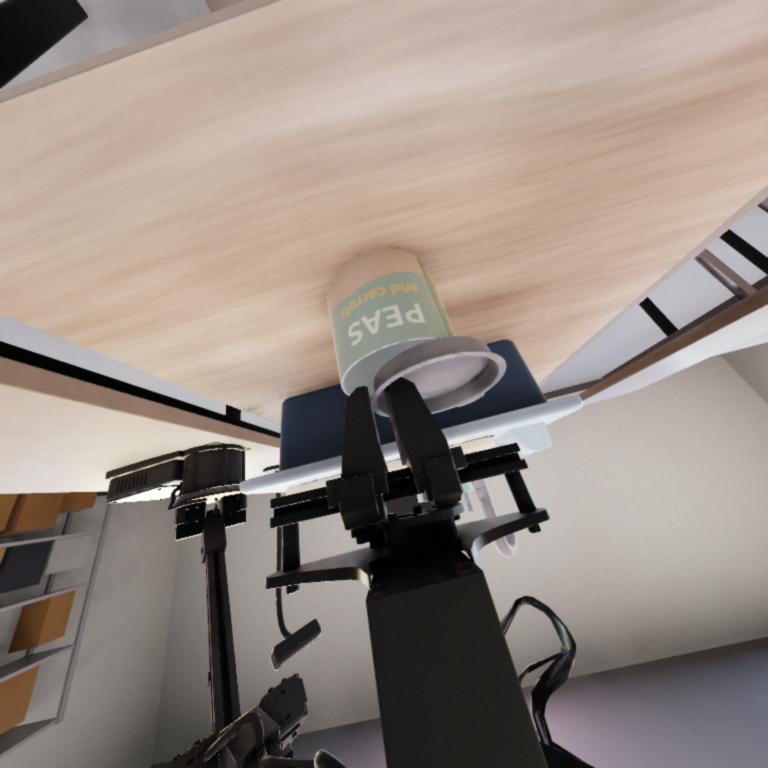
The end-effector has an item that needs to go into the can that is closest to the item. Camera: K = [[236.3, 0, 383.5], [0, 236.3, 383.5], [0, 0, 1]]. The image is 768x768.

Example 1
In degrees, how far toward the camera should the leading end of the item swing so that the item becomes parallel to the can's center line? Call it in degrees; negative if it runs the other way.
2
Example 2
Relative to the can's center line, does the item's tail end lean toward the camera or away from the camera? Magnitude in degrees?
toward, 2°
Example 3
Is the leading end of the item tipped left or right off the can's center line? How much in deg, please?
0°
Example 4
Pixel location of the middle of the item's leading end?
(430, 374)
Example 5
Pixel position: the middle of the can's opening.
(402, 375)
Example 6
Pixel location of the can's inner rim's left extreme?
(347, 393)
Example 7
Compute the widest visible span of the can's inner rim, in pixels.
123 px
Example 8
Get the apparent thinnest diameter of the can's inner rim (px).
53 px
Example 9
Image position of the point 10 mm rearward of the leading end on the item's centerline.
(436, 391)
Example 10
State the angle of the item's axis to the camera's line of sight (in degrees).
64°
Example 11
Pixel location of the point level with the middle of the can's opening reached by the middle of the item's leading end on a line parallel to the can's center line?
(429, 370)
